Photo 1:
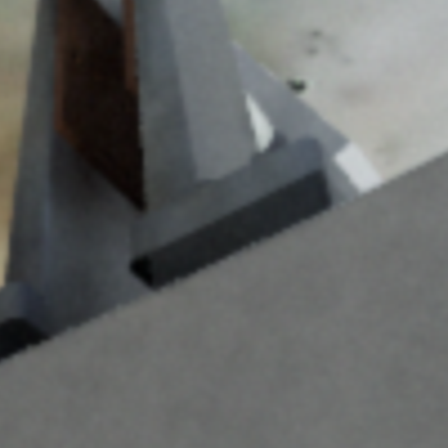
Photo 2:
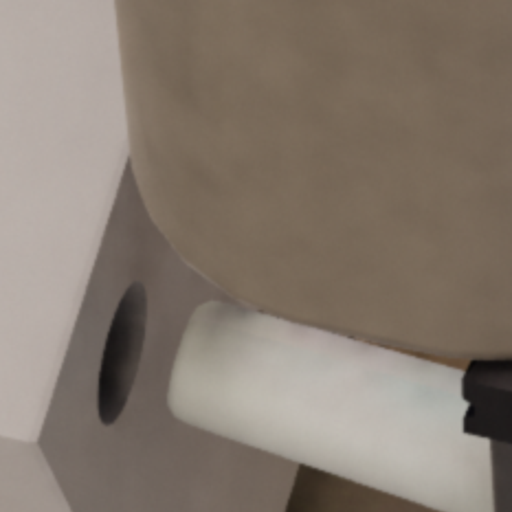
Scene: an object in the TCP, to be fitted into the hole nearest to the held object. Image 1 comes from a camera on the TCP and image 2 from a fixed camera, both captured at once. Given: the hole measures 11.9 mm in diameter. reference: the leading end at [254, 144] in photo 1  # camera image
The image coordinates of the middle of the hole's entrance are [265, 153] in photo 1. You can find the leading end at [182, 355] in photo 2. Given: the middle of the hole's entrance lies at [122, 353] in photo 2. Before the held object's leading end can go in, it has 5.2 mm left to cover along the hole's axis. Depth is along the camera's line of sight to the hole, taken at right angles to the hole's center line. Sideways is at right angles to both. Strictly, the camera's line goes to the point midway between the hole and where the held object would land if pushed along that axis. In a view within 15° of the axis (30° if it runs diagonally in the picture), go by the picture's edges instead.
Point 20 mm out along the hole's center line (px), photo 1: [215, 97]
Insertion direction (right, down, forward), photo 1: [0.56, 0.61, 0.56]
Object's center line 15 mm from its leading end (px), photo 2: [360, 410]
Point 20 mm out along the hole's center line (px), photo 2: [359, 407]
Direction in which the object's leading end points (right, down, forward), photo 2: [-0.94, -0.29, 0.19]
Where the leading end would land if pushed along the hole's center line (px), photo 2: [120, 342]
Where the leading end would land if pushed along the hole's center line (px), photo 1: [267, 158]

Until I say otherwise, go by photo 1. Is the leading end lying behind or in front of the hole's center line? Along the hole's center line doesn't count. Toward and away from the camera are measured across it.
In front

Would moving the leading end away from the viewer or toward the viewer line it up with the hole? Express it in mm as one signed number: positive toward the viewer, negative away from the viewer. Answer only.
-1.5

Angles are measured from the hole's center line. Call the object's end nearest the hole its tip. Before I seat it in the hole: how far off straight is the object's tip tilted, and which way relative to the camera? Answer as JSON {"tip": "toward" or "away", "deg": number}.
{"tip": "toward", "deg": 6}

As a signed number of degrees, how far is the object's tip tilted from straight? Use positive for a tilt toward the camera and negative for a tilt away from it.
+6°
